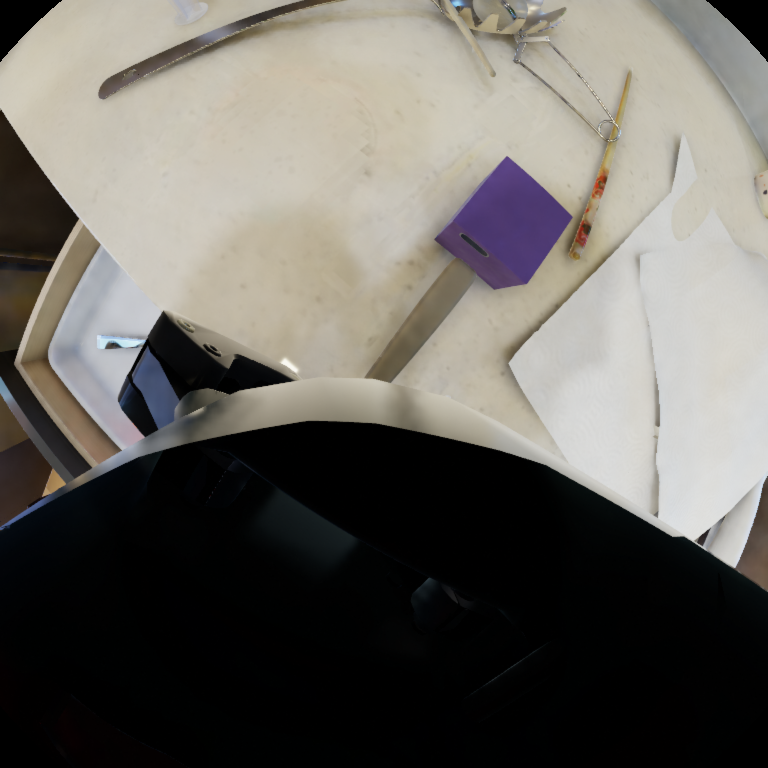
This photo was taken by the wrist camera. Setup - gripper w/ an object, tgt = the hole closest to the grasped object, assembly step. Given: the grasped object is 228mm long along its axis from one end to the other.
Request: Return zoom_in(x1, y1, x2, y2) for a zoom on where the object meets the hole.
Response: zoom_in(400, 190, 570, 360)
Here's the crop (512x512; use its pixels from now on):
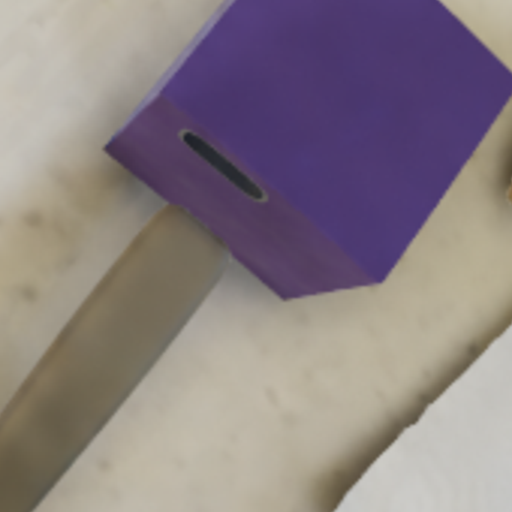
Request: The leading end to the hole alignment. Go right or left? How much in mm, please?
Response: Left, 3.2 mm
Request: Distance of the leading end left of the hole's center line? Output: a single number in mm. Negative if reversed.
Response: -3.2
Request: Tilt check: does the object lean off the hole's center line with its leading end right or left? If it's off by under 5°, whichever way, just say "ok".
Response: ok
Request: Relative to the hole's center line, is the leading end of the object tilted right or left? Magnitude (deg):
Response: Right, 0.8°
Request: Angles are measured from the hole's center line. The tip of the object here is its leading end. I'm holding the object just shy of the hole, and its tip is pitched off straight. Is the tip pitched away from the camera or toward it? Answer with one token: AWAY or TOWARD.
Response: TOWARD
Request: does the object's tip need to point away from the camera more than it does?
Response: yes
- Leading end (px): [203, 225]
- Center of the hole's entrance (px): [223, 166]
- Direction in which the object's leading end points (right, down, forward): [0.61, -0.78, -0.16]
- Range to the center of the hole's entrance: 17.0 cm
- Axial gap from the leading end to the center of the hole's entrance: 10.0 mm
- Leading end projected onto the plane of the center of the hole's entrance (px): [239, 178]
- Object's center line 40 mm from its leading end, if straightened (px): [51, 424]
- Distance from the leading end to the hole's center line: 3.2 mm
